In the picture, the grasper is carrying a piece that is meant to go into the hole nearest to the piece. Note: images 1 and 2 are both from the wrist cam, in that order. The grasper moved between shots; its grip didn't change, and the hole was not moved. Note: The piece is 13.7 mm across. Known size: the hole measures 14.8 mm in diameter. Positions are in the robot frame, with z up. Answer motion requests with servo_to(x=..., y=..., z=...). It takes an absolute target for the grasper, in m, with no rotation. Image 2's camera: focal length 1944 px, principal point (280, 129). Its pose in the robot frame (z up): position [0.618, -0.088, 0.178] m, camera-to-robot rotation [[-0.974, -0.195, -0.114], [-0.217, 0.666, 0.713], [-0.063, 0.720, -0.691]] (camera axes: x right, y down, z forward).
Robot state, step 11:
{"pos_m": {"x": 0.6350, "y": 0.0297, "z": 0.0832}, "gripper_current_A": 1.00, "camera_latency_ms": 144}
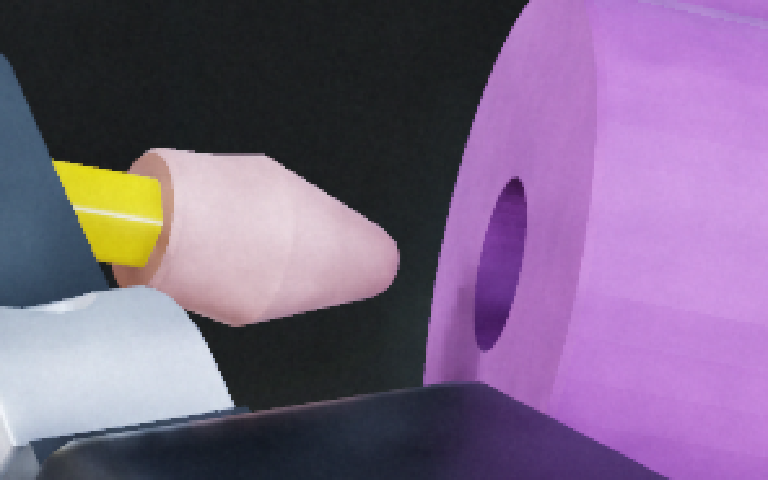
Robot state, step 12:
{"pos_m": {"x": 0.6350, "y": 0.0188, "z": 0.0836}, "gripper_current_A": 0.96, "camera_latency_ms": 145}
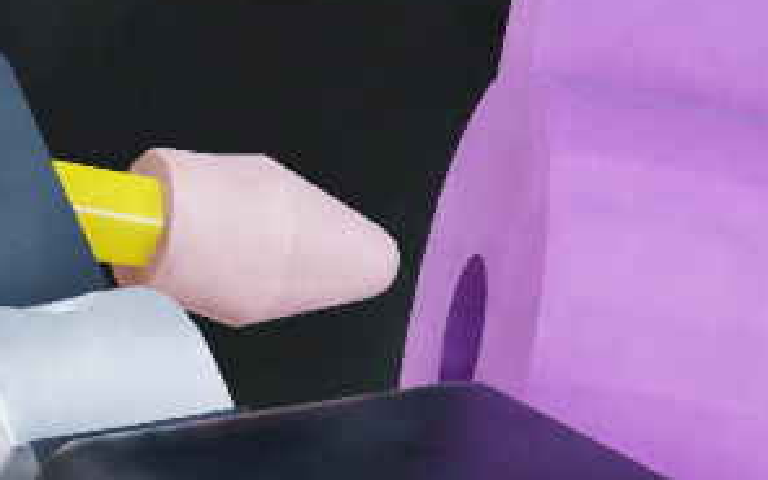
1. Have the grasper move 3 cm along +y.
servo_to(x=0.6350, y=0.0488, z=0.0836)

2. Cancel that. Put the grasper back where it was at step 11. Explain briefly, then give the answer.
Now at {"x": 0.6350, "y": 0.0188, "z": 0.0836}
Move by {"x": 0.0000, "y": 0.0109, "z": -0.0004}
x: 0.6350 + 0.0000 = 0.6350
y: 0.0188 + 0.0109 = 0.0297
z: 0.0836 - 0.0004 = 0.0832
Final answer: servo_to(x=0.6350, y=0.0297, z=0.0832)
